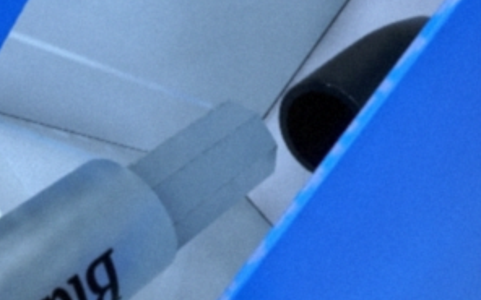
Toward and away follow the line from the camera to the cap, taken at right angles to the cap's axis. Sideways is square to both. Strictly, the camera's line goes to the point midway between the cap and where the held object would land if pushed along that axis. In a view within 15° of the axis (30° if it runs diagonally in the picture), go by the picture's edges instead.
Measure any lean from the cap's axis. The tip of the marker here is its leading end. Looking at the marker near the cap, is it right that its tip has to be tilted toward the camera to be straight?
No
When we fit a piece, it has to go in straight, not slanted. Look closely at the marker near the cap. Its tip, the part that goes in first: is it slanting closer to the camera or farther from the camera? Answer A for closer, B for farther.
A
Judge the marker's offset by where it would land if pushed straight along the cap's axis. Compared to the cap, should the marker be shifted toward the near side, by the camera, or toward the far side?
Toward the near side, 1.8 mm.
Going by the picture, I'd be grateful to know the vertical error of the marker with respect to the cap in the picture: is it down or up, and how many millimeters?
Up, 8.6 mm
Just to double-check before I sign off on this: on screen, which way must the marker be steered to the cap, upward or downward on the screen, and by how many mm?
Downward, 8.6 mm
